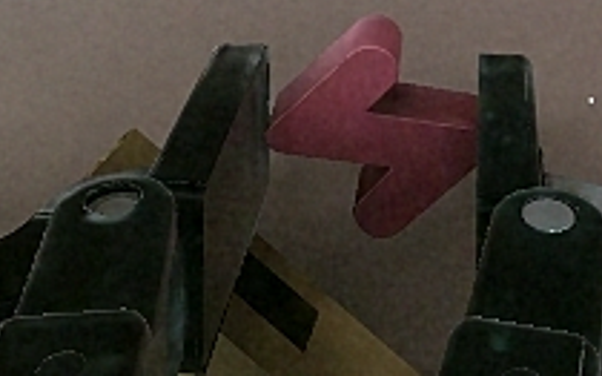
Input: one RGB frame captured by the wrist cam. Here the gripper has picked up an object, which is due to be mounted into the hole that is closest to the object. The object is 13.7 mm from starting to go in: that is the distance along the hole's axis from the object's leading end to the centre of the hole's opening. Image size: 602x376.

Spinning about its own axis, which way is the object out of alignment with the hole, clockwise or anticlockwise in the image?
It's out anticlockwise.
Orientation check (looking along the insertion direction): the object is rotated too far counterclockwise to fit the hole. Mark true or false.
True
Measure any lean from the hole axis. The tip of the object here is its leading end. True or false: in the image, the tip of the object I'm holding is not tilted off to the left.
False
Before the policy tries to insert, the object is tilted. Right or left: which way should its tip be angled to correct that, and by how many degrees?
Right, 7 degrees
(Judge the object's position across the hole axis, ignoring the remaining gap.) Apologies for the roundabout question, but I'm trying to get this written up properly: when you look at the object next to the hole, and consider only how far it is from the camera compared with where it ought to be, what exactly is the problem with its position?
It's too far from the camera
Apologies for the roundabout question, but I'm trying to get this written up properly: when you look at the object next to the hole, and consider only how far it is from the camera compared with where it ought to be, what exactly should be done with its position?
Move it closer to the camera
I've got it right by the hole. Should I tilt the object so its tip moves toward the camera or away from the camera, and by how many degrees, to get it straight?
Tip toward the camera, 5°
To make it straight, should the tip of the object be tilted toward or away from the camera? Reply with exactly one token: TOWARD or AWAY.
TOWARD
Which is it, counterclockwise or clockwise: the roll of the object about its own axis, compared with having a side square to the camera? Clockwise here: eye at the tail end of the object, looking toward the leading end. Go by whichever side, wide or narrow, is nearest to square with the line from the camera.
counterclockwise
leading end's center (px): (323, 175)
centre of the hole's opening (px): (241, 270)
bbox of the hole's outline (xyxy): [158, 193, 319, 353]
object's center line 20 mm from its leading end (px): (422, 86)
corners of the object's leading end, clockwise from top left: (268, 107), (384, 204), (378, 245), (257, 144)
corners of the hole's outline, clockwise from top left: (182, 193), (319, 312), (304, 353), (158, 226)
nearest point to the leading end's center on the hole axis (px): (304, 194)
